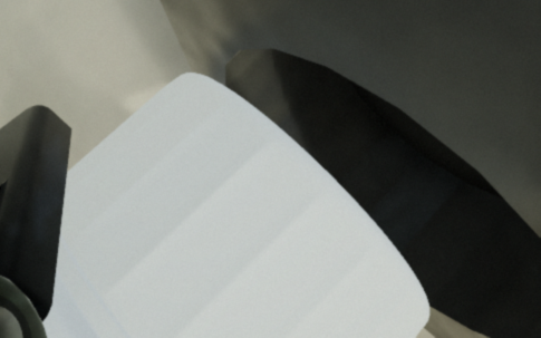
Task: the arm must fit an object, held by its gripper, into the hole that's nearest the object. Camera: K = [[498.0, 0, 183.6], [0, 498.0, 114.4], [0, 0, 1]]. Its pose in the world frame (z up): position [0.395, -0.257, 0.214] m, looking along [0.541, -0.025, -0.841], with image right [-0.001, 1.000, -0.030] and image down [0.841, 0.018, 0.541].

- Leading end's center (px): (295, 186)
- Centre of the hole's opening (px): (362, 198)
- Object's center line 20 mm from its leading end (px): (215, 264)
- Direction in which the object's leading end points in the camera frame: [0.73, -0.67, 0.10]
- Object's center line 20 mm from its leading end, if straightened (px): (217, 266)
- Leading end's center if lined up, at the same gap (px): (349, 212)
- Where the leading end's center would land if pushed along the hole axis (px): (307, 174)
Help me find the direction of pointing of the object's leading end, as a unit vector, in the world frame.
[-0.52, 0.72, -0.47]
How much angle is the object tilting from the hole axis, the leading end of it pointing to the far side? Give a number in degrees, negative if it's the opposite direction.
-5
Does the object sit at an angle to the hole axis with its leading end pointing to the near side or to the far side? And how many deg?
5 degrees to the near side
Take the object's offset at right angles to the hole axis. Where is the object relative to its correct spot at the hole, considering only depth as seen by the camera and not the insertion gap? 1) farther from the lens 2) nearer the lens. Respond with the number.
1
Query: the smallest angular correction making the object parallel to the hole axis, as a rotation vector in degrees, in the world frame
[-3, -4, -2]
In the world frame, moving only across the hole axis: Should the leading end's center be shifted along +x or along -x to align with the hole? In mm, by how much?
5.2 mm -x
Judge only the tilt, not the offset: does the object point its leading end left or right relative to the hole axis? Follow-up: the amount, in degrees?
2 degrees right
